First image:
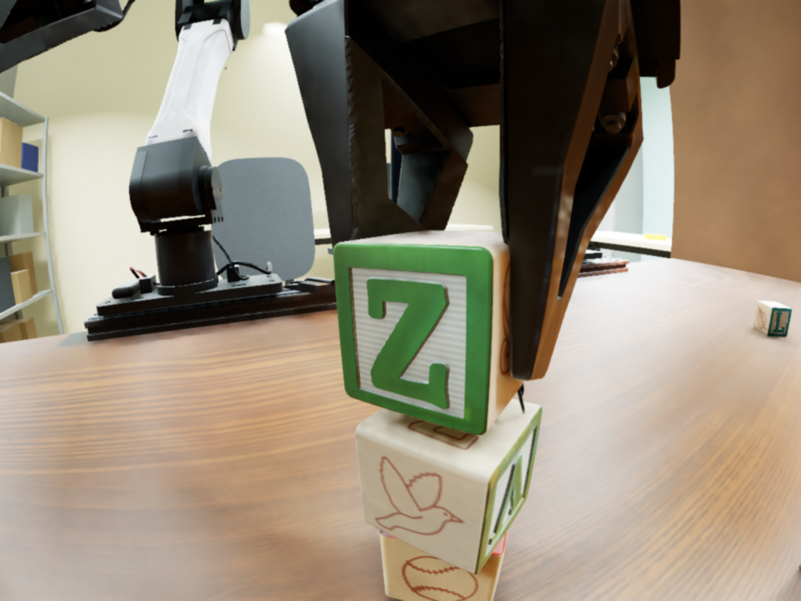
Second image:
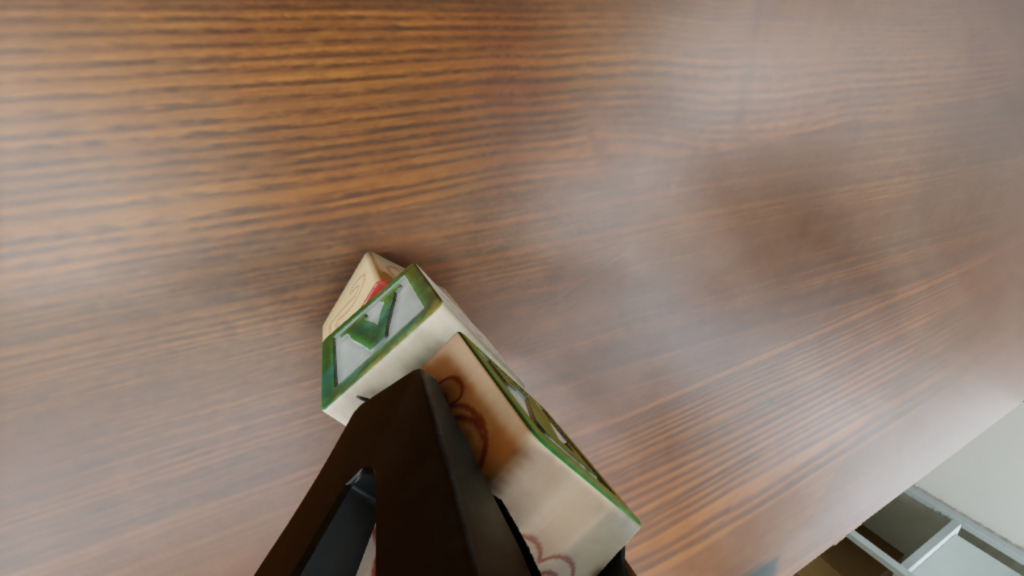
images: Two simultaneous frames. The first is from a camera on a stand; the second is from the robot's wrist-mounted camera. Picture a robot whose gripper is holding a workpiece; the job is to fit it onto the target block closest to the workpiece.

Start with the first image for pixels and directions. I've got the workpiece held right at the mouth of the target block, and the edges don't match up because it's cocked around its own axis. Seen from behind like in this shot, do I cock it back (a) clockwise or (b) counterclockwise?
a
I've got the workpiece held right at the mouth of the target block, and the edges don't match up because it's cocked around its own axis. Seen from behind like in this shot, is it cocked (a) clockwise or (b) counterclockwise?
b
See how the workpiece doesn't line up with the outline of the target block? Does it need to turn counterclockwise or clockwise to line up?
clockwise
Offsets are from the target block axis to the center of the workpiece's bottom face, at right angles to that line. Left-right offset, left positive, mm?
2 mm
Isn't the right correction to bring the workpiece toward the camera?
Yes
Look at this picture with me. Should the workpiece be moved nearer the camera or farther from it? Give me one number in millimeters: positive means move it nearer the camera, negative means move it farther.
+2 mm
